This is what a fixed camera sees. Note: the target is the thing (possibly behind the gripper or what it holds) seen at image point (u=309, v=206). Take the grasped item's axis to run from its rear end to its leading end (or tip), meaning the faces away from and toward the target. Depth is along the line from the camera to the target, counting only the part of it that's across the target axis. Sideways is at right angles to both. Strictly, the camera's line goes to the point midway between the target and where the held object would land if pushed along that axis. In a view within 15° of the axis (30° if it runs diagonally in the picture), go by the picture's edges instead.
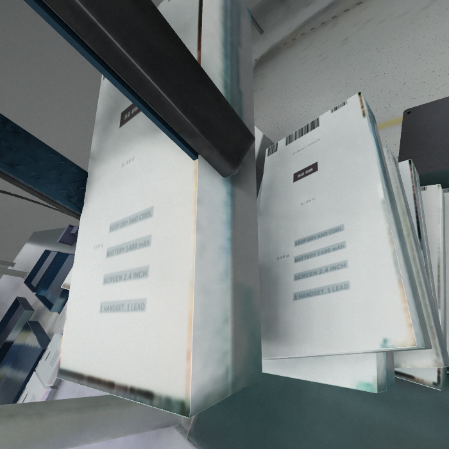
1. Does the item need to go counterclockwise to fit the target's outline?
Yes
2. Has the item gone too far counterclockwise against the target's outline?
No
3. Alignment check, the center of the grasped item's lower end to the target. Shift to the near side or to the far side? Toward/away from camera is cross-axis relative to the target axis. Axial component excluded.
Near side
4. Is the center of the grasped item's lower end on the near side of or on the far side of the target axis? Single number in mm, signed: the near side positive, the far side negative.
-20
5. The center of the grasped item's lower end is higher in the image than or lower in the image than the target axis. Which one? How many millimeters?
27 mm lower
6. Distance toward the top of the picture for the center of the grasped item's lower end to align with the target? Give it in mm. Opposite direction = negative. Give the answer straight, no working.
27
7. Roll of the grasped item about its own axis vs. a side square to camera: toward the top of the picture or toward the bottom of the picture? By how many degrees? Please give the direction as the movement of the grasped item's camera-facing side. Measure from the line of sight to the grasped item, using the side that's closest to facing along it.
25° up
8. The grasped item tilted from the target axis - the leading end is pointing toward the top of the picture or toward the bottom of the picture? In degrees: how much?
11° up
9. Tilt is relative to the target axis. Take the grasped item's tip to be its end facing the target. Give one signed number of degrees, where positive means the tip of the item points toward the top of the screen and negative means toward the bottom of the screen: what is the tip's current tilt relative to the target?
11
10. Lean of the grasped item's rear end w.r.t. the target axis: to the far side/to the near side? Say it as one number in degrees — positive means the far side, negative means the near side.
-12
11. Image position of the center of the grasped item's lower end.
(187, 187)
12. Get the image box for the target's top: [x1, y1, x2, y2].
[240, 90, 418, 360]
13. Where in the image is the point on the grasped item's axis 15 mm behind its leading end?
(153, 177)
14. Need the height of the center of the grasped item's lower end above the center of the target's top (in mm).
54
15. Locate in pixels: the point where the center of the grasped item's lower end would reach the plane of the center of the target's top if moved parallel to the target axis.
(267, 231)
